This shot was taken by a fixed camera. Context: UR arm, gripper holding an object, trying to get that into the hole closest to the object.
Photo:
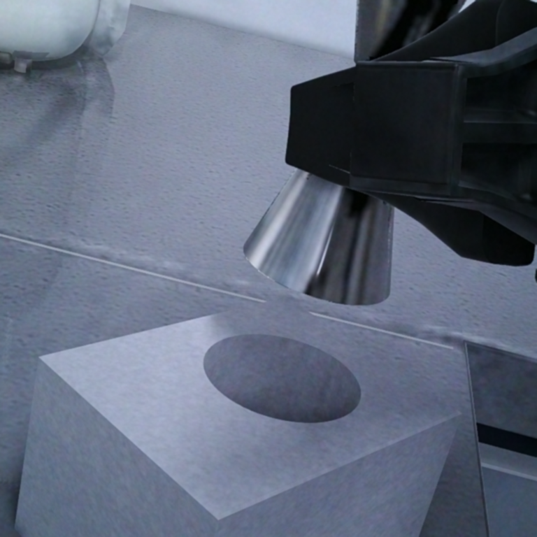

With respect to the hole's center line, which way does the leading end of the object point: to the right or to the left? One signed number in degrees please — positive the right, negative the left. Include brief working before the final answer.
Leading end at (316, 268)
50 mm back along its center line: (375, 92)
If it were straight, that would be at (363, 91)
The difference has a component of 12.4 px to the right
At about 3.99 px/mm, that's 12.4 / 3.99 = 3.1 mm
Its top leans asin(3.1 / 50) = 4° that way, so its leading end points to the left
Final answer: -4
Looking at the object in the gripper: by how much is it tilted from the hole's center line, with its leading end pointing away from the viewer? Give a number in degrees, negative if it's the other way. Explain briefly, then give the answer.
If it were straight, the object would be seen about 67° from end-on
It's seen about 70° from end-on
Its top leans 70 - 67 = 3° away from the viewer, so its leading end points toward the viewer
Final answer: -3
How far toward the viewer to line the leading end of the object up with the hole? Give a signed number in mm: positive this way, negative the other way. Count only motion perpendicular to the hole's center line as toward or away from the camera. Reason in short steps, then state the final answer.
Leading end at (316, 268), hole at (282, 375)
Gap along the axis ≈ 28.3 mm
Pushed straight in, it lands at (293, 358)
Its miss has a component of 19.4 px away from the viewer
Scale that way ≈ 1.77 px/mm
Offset = 19.4 / 1.77 = 11.0 mm
Final answer: 11.0
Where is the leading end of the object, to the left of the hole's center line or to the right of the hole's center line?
right
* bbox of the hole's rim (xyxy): [203, 334, 360, 422]
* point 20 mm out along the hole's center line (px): (299, 311)
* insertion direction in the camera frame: [-0.21, 0.89, 0.41]
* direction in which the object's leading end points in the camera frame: [-0.28, 0.89, 0.36]
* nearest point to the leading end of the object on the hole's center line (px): (306, 283)
